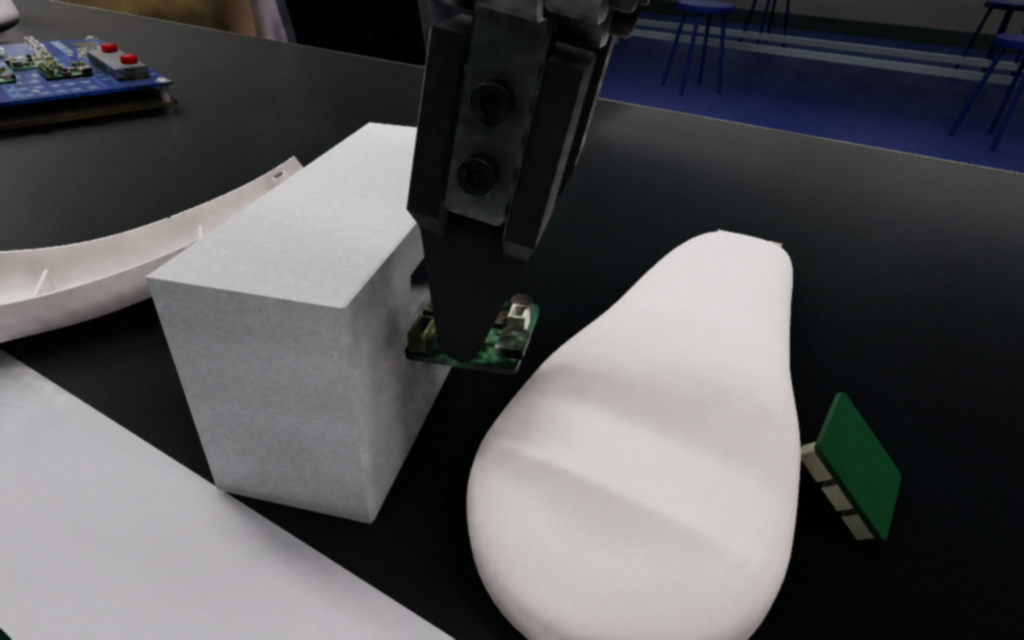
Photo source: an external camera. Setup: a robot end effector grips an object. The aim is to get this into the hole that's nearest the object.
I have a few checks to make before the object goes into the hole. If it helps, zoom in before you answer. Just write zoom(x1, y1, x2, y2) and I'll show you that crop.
zoom(290, 110, 610, 430)
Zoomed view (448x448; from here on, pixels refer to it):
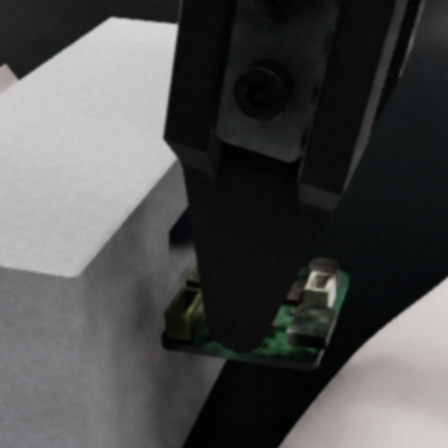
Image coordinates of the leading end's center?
[186, 286]
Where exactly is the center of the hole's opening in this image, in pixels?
[198, 219]
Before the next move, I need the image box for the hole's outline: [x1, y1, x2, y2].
[168, 162, 225, 289]
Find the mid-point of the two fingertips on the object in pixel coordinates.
[256, 303]
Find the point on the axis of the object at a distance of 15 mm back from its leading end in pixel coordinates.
[282, 300]
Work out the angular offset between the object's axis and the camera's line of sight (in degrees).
71
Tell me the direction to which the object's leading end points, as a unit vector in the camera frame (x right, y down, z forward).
[-0.97, -0.13, 0.20]
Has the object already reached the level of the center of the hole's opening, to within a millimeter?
No
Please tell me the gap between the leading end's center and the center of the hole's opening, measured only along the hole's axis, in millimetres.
3
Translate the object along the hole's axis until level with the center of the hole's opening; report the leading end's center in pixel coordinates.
[167, 283]
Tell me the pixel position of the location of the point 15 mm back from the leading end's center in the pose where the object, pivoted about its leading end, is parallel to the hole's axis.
[282, 302]
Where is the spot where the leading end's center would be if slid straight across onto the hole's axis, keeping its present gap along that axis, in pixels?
[216, 222]
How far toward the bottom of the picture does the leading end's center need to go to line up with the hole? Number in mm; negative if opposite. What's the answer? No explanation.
-11
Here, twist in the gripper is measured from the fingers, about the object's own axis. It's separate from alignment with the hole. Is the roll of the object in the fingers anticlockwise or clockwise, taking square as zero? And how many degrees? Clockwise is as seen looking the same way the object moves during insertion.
1° anticlockwise
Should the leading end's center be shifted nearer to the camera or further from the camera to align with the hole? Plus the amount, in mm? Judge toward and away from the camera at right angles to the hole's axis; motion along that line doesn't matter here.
11 mm further
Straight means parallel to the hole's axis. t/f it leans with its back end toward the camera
true
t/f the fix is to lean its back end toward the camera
false
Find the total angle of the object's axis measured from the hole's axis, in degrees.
2
